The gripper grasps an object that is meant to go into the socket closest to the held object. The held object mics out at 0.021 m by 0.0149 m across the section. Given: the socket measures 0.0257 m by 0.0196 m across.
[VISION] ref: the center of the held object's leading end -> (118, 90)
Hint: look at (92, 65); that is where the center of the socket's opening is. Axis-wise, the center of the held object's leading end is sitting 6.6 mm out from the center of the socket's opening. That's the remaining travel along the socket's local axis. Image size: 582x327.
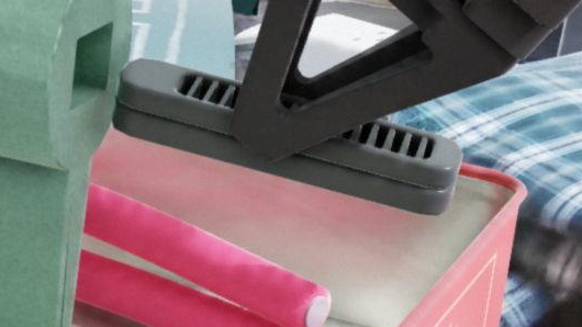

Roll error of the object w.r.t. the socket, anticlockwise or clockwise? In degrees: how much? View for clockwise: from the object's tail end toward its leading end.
Anticlockwise, 8°

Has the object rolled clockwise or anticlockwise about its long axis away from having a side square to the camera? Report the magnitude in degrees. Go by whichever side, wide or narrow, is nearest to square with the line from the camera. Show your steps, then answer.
Across its leading end, its midline runs from (114, 115) to (122, 65)
Square to the camera, that would run from (111, 117) to (125, 63)
So it's rolled about 26° anticlockwise
Answer: Anticlockwise, 26°

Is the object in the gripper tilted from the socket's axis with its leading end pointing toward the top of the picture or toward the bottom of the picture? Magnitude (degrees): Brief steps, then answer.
Leading end at (118, 90)
50 mm back along its center line: (297, 139)
If it were straight, that would be at (294, 128)
The difference has a component of 10.2 px toward the bottom of the picture
At about 3.78 px/mm, that's 10.2 / 3.78 = 2.7 mm
Its tail end leans asin(2.7 / 50) = 3° that way, so its leading end points toward the top of the picture
Answer: Up, 3°

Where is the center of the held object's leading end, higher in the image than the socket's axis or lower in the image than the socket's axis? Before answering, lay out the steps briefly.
Leading end at (118, 90), socket at (92, 65)
Gap along the axis ≈ 6.6 mm
Pushed straight in, it lands at (95, 85)
Its miss has a component of 19.7 px toward the bottom of the picture
Scale that way ≈ 3.74 px/mm
Offset = 19.7 / 3.74 = 5.3 mm
Answer: Lower

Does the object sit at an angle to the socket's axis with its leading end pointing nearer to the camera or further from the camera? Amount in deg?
Nearer, 9°

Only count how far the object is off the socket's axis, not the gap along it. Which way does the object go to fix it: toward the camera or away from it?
Toward the camera, 5.9 mm.
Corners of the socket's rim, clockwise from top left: (77, 39), (113, 20), (106, 89), (69, 111)
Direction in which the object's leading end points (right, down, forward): [-0.96, -0.26, 0.08]
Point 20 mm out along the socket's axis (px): (162, 79)
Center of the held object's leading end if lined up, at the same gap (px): (115, 70)
